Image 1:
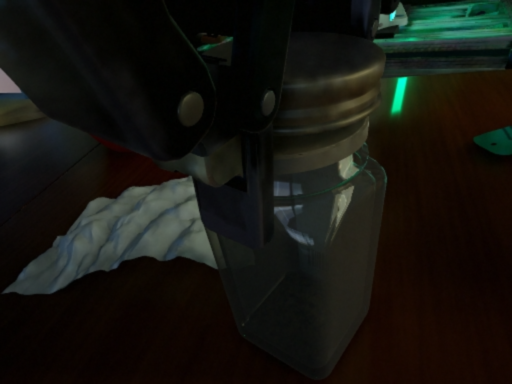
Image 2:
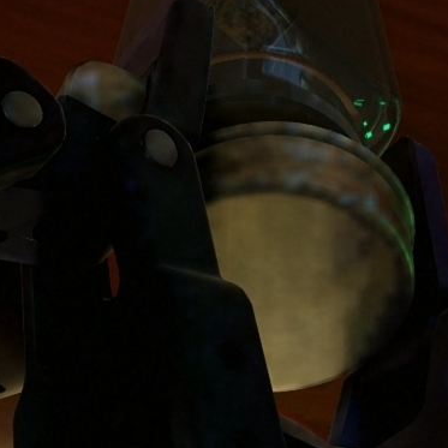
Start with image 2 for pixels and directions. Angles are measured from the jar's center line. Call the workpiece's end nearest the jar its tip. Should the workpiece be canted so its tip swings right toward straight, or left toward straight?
Left

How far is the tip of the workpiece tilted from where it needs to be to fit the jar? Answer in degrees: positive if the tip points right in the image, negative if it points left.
+3°

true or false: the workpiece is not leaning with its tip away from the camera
true

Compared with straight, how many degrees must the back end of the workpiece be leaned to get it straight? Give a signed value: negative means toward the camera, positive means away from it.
-5°

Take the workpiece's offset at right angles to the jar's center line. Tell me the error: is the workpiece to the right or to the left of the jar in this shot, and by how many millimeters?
To the right, 3.6 millimeters

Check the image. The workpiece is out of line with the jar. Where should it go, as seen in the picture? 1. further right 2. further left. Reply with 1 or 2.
2

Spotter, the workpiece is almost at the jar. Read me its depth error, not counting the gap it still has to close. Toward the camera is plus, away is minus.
-1.8 mm

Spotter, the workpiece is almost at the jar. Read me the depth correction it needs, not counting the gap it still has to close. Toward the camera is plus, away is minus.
+1.8 mm

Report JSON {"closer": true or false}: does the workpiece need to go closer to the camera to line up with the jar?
{"closer": true}
